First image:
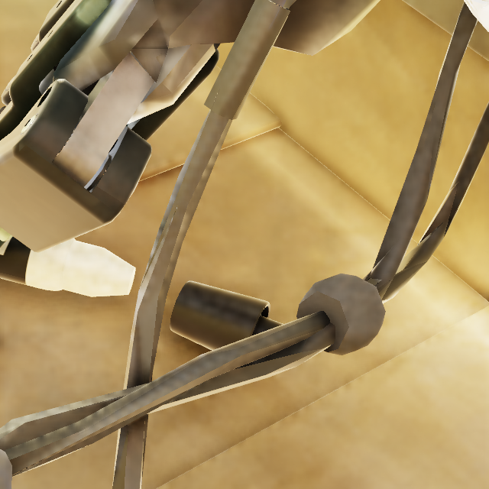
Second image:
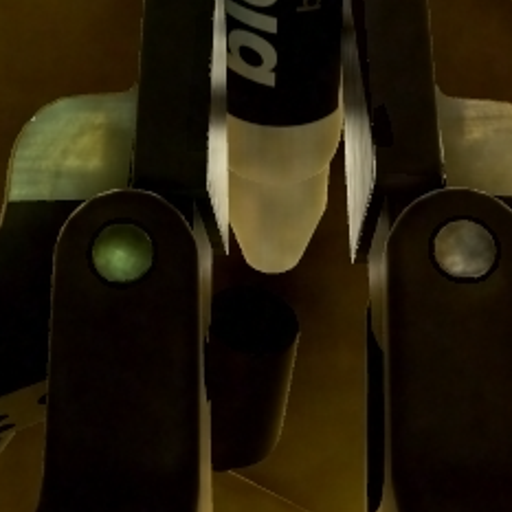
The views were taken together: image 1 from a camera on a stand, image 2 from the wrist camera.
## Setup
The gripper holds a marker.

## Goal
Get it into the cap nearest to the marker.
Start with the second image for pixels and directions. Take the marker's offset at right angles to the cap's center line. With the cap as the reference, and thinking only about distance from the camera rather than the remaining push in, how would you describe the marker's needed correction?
Further from the camera
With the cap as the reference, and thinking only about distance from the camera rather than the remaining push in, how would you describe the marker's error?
Closer to the camera than the target
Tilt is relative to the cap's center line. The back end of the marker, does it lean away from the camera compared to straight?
No
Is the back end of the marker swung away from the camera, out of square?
No
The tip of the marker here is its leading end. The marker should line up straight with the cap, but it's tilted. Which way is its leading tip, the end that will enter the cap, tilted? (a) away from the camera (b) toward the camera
a
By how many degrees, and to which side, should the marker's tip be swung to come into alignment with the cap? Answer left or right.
10 degrees, left
